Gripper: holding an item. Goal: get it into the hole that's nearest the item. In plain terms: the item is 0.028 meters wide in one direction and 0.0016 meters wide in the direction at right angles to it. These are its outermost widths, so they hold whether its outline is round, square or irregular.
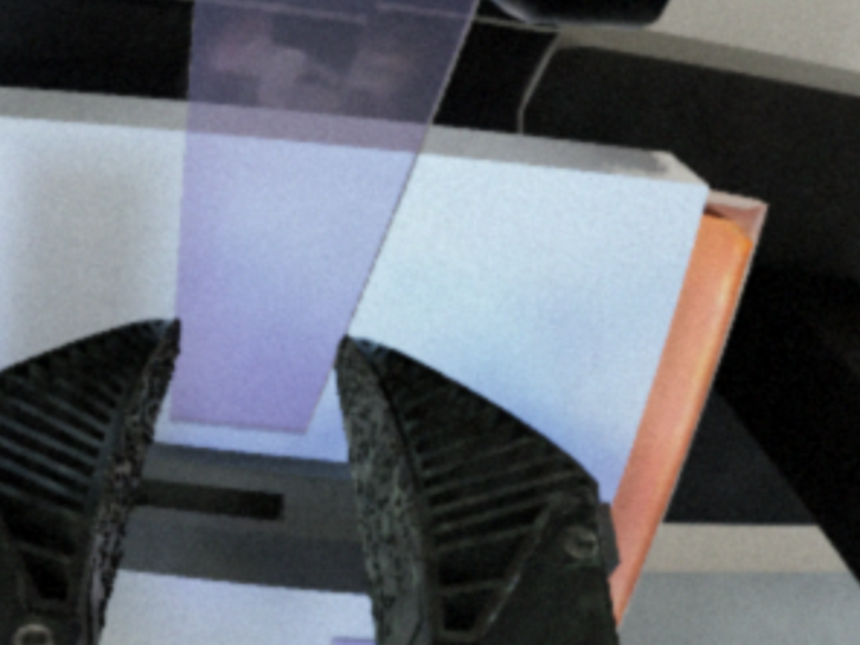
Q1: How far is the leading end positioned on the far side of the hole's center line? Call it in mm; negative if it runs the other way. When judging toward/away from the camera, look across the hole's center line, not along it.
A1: 12.2
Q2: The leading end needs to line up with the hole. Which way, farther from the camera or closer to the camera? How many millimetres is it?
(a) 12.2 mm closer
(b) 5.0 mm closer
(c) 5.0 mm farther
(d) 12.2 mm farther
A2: a
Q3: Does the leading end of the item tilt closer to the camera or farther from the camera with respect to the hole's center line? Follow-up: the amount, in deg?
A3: 19 degrees farther
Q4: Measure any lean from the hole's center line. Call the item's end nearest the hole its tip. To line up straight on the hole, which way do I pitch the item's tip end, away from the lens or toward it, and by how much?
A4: Toward the lens, 19°
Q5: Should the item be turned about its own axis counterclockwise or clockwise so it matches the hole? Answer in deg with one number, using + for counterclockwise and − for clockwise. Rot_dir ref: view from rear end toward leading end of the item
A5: 0
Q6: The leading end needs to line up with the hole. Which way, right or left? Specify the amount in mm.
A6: 4.0 mm left
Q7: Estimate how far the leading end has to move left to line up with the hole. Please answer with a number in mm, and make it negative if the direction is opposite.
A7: 4.0
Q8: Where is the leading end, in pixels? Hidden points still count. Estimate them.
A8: (237, 425)
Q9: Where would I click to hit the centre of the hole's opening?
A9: (203, 499)
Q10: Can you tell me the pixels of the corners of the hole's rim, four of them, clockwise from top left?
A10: (124, 475), (284, 494), (283, 521), (120, 503)
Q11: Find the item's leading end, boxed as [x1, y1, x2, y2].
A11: [168, 415, 305, 436]
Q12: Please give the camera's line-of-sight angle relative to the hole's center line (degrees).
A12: 35
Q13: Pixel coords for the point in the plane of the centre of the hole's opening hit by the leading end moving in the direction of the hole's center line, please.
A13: (231, 456)
